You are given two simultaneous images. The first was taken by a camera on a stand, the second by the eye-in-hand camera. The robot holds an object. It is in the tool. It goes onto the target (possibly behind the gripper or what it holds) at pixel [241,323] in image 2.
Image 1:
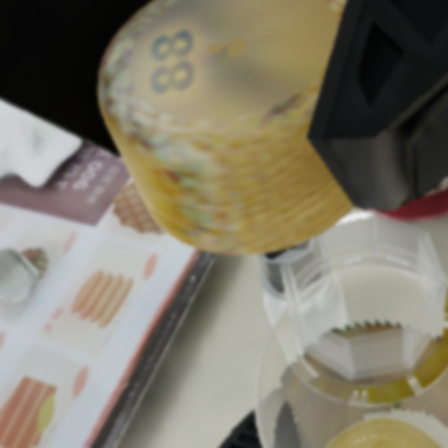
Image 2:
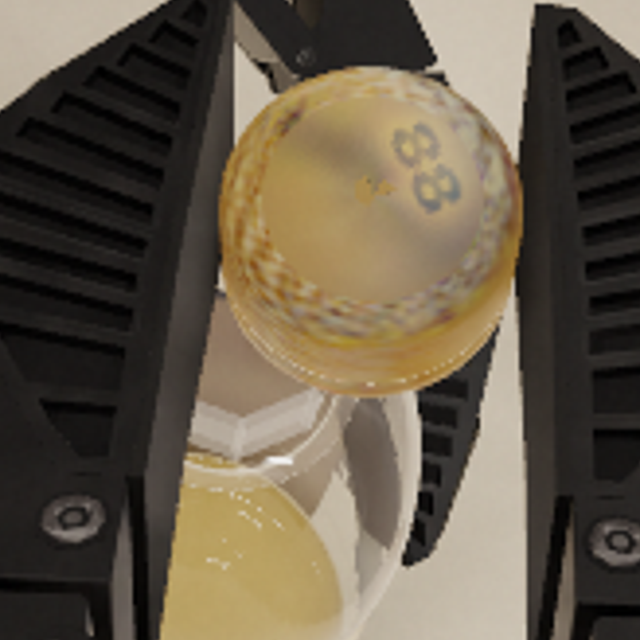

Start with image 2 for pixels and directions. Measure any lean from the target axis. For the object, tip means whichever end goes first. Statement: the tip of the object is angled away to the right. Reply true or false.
true
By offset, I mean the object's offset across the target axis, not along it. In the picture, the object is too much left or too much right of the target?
Too much right
